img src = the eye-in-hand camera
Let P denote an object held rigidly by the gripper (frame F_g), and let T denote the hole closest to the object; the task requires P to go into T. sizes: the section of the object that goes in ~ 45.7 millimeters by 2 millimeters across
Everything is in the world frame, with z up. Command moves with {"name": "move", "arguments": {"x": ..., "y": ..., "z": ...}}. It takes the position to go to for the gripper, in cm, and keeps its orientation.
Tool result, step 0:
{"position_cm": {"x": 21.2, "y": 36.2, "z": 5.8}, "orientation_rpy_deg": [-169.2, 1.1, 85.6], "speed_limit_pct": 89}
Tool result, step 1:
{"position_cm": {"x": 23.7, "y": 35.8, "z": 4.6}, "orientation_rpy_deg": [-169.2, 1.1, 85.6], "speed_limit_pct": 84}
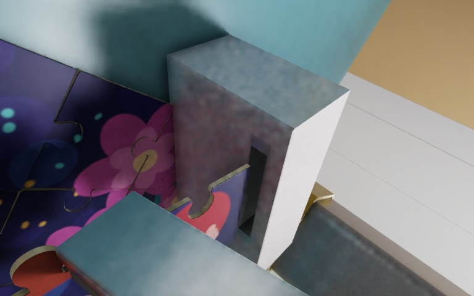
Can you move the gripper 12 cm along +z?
{"name": "move", "arguments": {"x": 23.7, "y": 35.8, "z": 16.6}}
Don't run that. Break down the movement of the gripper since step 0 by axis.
{"x": 2.5, "y": -0.4, "z": -1.2}
